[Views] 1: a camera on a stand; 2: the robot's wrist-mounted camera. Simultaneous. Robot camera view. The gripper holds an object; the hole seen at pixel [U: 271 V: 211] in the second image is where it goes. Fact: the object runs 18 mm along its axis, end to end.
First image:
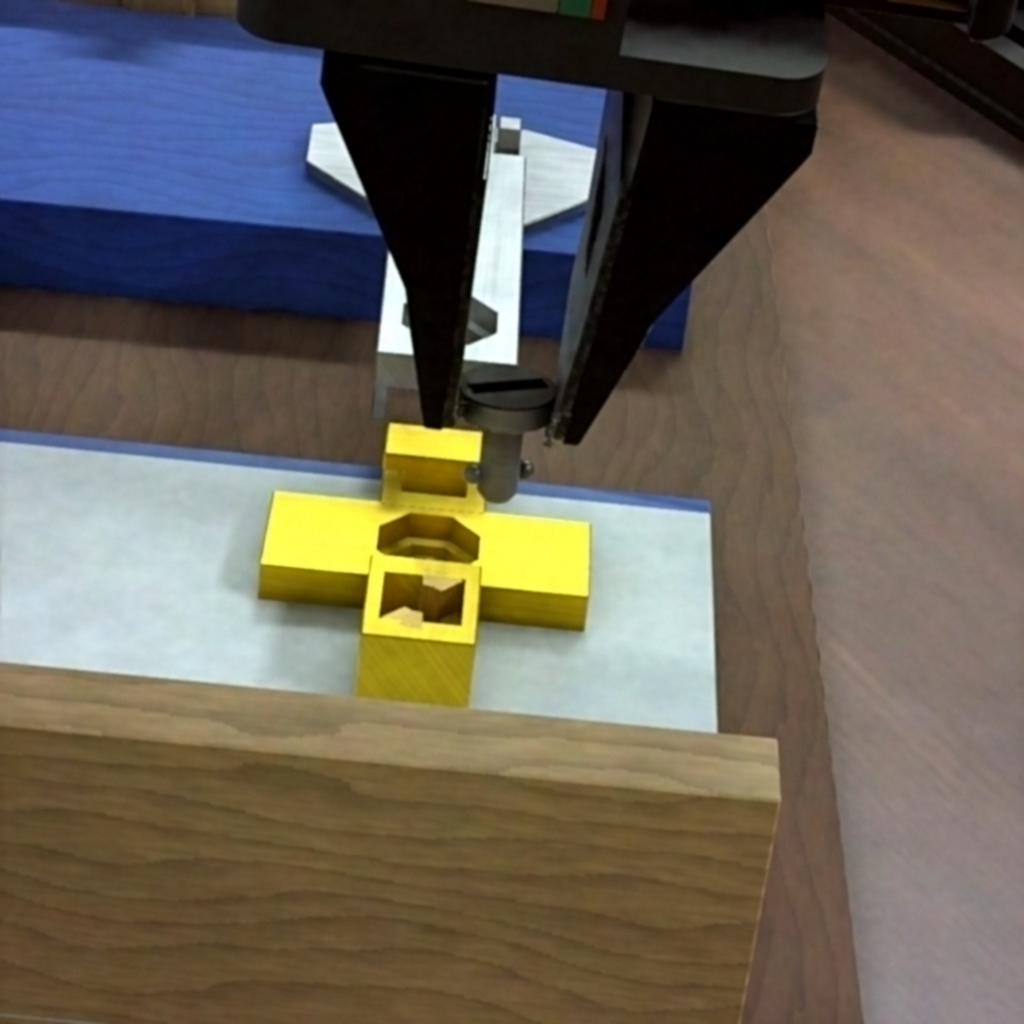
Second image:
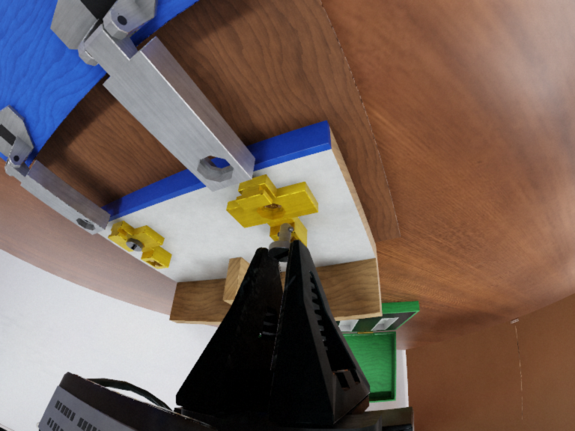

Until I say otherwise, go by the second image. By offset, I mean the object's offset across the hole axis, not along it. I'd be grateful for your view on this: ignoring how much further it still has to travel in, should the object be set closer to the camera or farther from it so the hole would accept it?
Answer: farther
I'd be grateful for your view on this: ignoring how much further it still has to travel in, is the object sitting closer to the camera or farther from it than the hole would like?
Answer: closer
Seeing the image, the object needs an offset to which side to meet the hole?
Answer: The left
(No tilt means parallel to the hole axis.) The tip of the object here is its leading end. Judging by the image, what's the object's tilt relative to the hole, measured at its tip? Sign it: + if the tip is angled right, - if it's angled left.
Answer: 2°
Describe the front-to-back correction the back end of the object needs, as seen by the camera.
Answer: Leaning away from the camera
